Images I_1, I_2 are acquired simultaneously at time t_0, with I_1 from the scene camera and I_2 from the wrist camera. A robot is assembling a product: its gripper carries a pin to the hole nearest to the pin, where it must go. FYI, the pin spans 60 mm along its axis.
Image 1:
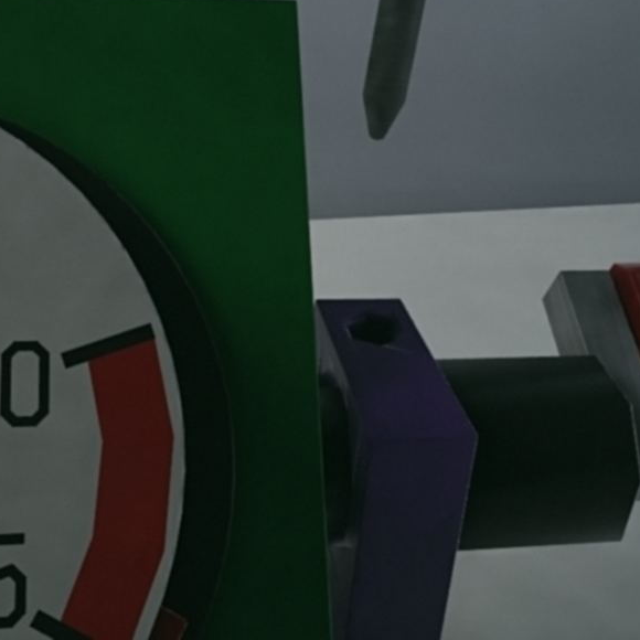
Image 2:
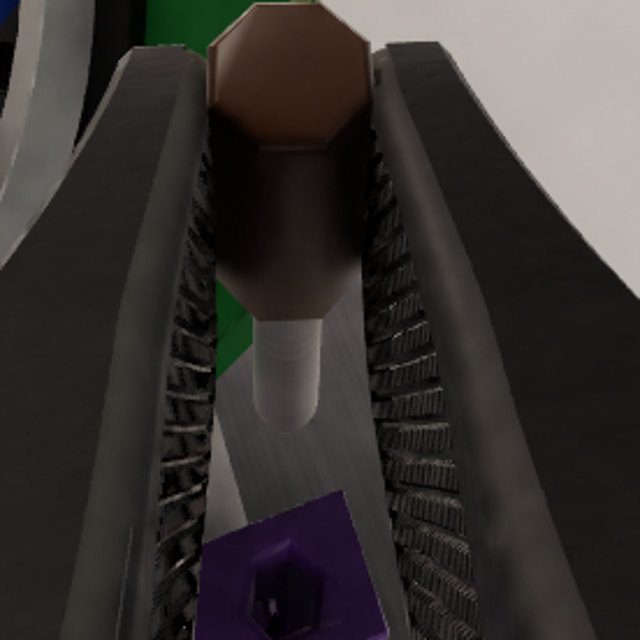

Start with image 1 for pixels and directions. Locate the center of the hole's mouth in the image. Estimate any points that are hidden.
[373, 327]
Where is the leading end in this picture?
[376, 138]
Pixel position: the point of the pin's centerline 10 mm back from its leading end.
[389, 69]
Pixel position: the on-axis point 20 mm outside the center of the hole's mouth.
[388, 204]
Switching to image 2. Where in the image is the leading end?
[285, 423]
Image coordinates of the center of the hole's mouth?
[280, 592]
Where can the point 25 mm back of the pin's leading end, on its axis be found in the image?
[287, 299]
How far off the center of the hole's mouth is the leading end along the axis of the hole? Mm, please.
29 mm
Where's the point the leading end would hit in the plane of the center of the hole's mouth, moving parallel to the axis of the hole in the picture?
[283, 560]
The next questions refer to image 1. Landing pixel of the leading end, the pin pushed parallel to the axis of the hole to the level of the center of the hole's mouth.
[354, 324]
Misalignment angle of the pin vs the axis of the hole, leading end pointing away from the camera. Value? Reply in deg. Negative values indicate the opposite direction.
0
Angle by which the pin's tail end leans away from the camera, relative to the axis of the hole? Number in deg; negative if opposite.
0
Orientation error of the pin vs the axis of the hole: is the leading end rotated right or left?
Left
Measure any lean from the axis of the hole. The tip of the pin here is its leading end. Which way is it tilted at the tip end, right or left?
left
